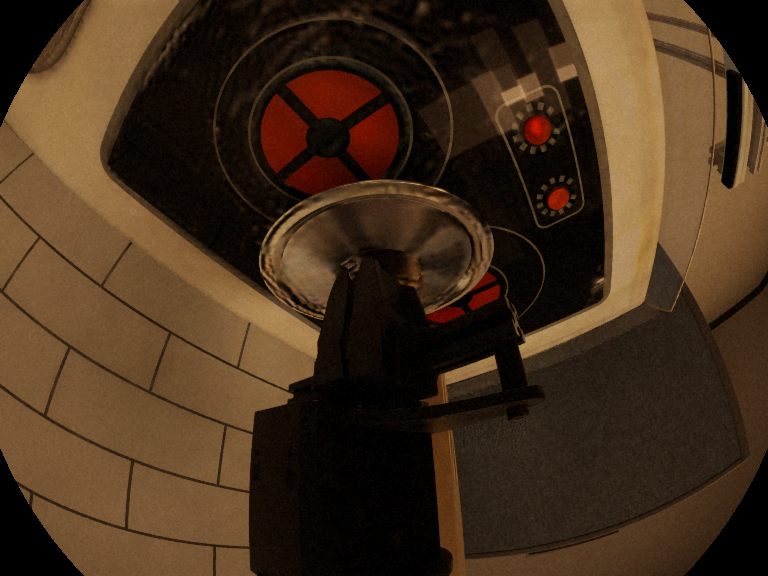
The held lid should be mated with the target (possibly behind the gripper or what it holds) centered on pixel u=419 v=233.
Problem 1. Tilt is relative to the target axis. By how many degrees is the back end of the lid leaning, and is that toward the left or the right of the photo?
2°, toward the right.
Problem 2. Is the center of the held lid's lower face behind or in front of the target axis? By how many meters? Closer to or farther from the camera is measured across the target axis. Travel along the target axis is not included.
0.0058 m behind
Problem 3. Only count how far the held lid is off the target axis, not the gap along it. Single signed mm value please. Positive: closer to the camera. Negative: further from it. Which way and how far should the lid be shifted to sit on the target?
5.8
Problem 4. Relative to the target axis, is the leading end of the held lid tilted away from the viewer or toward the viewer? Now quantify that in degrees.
10° toward
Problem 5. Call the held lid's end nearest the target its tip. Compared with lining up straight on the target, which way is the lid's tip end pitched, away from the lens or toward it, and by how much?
Toward the lens, 10°
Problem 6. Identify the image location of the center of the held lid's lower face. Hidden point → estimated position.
(378,270)
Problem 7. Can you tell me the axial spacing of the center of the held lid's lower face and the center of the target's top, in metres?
0.0149
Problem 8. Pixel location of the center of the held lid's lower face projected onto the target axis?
(423,255)
